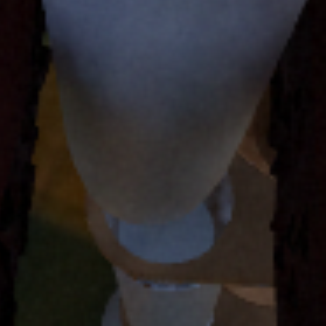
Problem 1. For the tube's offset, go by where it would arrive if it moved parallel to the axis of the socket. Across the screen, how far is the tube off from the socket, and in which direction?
3 mm to the left
